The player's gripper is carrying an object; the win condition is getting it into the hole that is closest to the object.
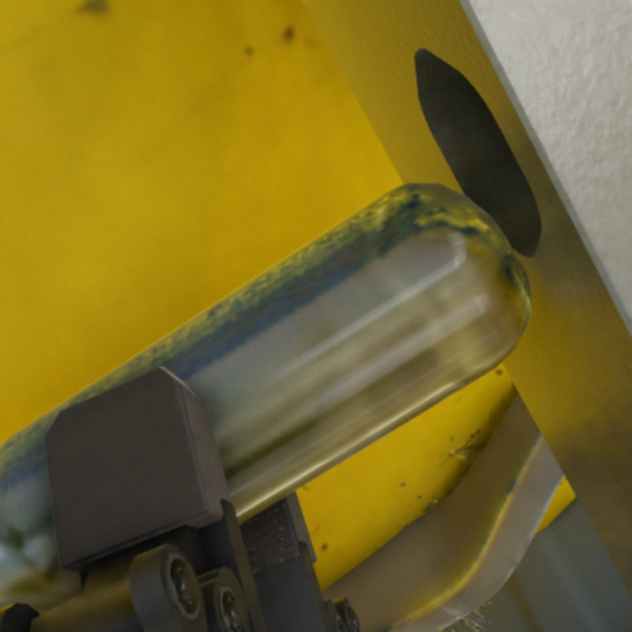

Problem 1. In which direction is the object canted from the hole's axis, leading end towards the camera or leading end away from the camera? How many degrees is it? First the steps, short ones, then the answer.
If it were straight, the object would be seen about 77° from end-on
It's seen about 76° from end-on
Its back end leans 77 - 76 = 1° towards the camera, so its leading end points away from the camera
Answer: 1° away
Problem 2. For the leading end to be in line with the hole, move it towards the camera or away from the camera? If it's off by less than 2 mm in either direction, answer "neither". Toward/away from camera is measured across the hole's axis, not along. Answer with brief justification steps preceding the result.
Leading end at [498, 245], hole at [474, 156]
Gap along the axis ≈ 1.5 mm
Pushed straight in, it lands at [508, 239]
Its miss has a component of 12.5 px away from the camera
Scale that way ≈ 2.04 px/mm
Offset = 12.5 / 2.04 = 6.1 mm
Answer: Towards
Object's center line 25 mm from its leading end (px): [339, 345]
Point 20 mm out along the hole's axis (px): [335, 240]
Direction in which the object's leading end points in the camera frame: [0.84, -0.54, -0.09]
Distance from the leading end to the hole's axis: 13.0 mm
